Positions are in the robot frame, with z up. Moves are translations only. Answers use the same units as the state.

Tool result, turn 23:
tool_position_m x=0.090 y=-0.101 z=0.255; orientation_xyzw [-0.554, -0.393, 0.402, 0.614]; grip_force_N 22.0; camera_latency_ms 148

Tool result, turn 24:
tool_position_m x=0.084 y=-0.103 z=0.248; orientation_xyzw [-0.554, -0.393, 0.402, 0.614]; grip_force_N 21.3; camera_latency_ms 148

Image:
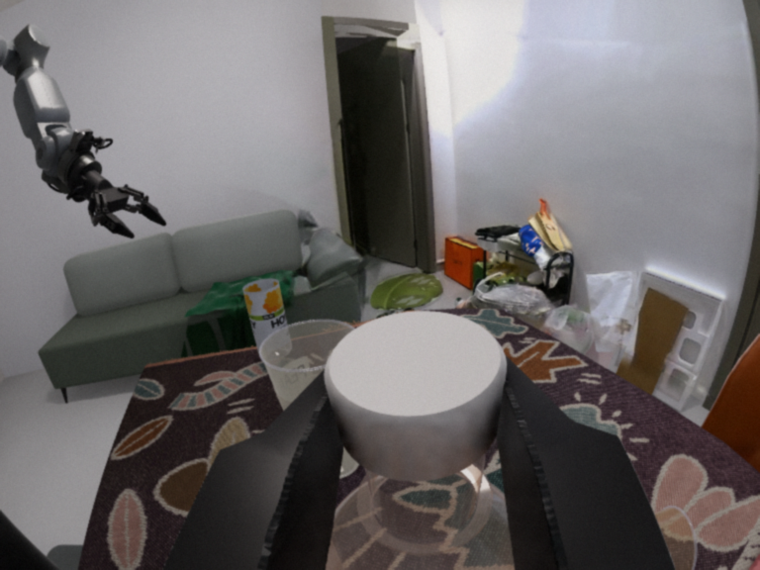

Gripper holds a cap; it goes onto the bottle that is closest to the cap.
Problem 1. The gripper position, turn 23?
x=0.090 y=-0.101 z=0.255
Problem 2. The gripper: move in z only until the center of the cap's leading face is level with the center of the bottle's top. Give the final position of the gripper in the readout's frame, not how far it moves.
x=0.084 y=-0.103 z=0.214
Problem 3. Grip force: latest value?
21.3 N
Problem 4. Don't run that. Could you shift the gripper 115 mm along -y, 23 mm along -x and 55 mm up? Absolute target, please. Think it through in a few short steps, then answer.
Now at x=0.084 y=-0.103 z=0.248
Move by x=-0.023 y=-0.115 z=0.055
x: 0.084 - 0.023 = 0.061
y: -0.103 - 0.115 = -0.218
z: 0.248 + 0.055 = 0.303
Final answer: x=0.061 y=-0.218 z=0.303
